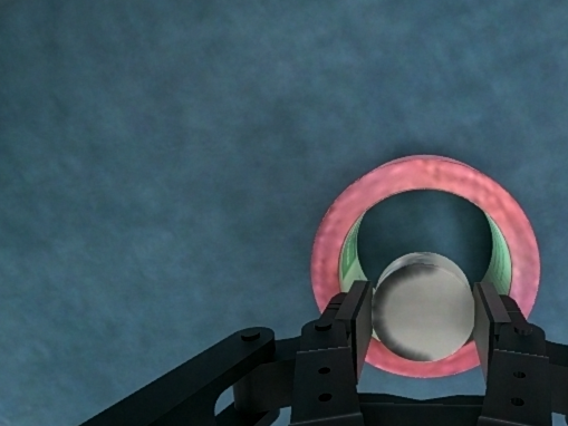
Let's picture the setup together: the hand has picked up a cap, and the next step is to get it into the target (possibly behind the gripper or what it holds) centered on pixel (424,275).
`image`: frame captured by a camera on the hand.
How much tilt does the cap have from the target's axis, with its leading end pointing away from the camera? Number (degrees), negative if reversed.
0.8
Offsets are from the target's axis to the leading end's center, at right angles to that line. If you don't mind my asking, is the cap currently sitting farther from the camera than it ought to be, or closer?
farther
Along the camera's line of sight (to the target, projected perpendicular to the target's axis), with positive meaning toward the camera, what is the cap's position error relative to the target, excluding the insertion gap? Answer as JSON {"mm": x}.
{"mm": -8.3}
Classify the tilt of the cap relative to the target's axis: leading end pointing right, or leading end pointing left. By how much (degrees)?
Right, 0.1°
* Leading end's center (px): (423, 297)
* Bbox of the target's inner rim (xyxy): [337, 188, 512, 353]
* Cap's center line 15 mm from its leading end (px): (422, 311)
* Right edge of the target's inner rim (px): (512, 275)
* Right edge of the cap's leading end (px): (470, 297)
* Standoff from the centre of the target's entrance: 4.9 mm
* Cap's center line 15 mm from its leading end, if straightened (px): (423, 312)
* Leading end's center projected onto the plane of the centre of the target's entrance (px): (423, 293)
